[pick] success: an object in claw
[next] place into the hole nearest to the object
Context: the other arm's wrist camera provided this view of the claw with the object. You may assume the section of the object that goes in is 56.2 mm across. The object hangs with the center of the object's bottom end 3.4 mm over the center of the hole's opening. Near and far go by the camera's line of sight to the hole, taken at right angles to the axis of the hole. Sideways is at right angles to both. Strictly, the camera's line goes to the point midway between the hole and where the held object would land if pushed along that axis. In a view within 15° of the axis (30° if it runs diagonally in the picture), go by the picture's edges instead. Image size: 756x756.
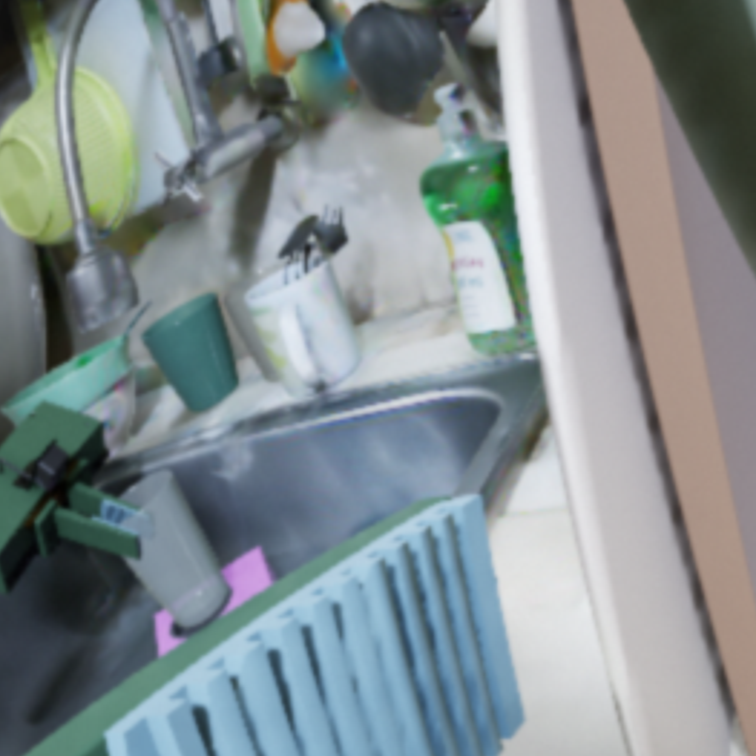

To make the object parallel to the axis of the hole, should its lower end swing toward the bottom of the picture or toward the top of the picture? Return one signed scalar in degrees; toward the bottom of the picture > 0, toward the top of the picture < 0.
1.7
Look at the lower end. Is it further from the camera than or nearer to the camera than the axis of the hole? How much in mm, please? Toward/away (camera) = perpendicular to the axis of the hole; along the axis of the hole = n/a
Can't tell exactly from this view: somewhere between 13.0 mm nearer and 11.0 mm further. I'd look again from closer, or from another side.
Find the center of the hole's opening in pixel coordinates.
(200, 610)
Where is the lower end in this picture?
(204, 605)
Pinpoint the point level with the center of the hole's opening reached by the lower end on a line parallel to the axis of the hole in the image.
(206, 608)
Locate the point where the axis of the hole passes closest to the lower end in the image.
(198, 607)
